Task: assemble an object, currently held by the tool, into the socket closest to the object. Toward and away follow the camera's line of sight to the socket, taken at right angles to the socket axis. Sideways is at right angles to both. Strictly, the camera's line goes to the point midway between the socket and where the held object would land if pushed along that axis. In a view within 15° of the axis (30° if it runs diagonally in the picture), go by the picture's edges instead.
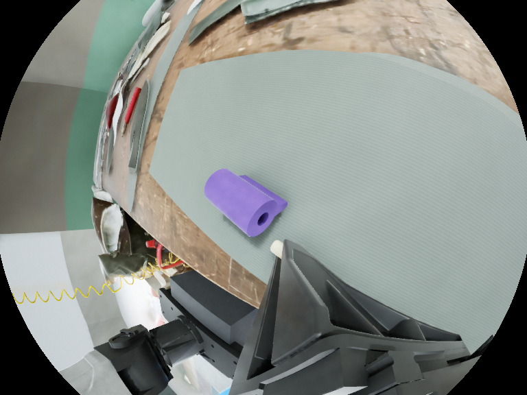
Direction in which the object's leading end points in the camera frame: [-0.73, -0.49, 0.47]
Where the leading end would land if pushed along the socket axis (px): x=257, y=231
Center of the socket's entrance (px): x=263, y=219
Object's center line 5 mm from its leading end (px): x=279, y=249
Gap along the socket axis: 13.0 mm
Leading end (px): x=273, y=244

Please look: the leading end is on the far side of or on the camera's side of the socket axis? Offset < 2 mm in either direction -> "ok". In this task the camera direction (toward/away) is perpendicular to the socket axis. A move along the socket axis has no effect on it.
Far side
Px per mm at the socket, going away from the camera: 0.7
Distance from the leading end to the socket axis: 9.7 mm
